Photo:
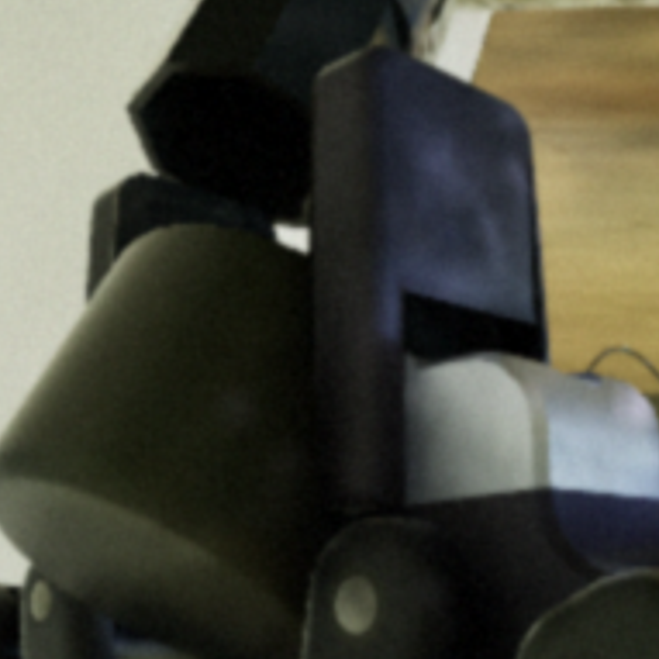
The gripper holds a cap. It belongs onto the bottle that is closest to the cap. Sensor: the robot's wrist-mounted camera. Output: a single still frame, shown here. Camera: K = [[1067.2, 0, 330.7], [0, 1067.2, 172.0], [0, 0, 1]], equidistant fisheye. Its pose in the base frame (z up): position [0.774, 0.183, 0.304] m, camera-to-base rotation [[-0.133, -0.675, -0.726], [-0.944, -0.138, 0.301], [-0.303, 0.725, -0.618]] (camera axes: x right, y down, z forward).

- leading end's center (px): (268, 349)
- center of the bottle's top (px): (236, 150)
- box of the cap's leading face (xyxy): [115, 222, 434, 452]
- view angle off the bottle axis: 53°
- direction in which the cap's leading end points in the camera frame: [0.36, -0.65, 0.67]
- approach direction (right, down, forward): [0.30, -0.73, 0.62]
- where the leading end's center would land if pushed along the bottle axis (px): (344, 163)
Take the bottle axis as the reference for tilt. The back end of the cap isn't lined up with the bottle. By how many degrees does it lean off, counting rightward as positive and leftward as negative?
-5°
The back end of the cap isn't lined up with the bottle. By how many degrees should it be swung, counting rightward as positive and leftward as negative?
+5°
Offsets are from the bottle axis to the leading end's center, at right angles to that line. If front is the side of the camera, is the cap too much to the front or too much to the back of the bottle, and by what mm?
Too much to the front, 5.7 mm.
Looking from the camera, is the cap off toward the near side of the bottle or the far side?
Near side
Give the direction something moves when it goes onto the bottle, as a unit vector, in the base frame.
[0.00, 0.00, -1.00]
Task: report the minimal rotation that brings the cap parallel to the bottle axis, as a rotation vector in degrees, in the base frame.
[3, -5, 0]
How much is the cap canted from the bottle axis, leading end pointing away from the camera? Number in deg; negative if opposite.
+3
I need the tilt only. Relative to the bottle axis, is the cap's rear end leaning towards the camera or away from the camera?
towards
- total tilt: 6°
